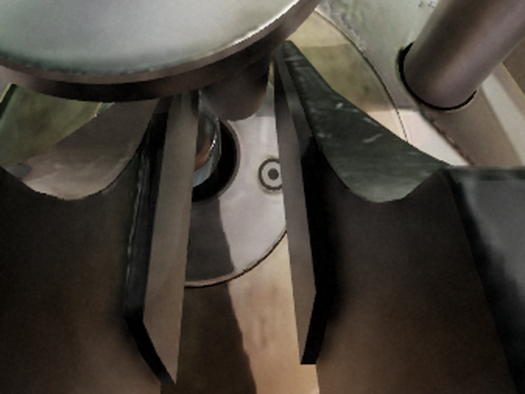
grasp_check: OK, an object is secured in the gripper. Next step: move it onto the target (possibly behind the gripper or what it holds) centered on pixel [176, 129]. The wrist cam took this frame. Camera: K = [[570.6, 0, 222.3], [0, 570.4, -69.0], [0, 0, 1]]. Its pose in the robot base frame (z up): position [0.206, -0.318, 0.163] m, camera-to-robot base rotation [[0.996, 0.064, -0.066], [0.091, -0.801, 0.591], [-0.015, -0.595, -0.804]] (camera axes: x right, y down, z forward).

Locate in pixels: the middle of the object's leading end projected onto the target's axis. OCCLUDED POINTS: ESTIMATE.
(172, 116)
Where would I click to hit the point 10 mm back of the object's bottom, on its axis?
(233, 76)
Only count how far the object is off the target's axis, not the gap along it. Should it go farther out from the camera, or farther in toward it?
Farther in toward the camera, 5.3 mm.
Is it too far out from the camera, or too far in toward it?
Too far out from the camera, 5.3 mm.
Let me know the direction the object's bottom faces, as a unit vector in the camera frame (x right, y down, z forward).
[0.03, 0.52, 0.85]
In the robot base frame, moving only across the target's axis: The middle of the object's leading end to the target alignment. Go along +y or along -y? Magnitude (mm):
-y, 9.0 mm
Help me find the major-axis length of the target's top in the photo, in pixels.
89 px
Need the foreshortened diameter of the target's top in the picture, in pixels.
84 px
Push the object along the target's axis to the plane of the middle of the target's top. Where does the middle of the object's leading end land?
(233, 102)
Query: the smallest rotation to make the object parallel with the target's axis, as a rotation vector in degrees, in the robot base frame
[-5, 0, 0]
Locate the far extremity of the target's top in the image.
(172, 87)
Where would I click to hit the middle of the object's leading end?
(233, 88)
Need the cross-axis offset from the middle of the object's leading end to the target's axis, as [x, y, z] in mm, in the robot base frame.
[-15.3, -9.0, 0.0]
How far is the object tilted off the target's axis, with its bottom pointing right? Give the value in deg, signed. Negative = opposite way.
1
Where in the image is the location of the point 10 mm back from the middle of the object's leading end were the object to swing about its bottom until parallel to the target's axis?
(233, 73)
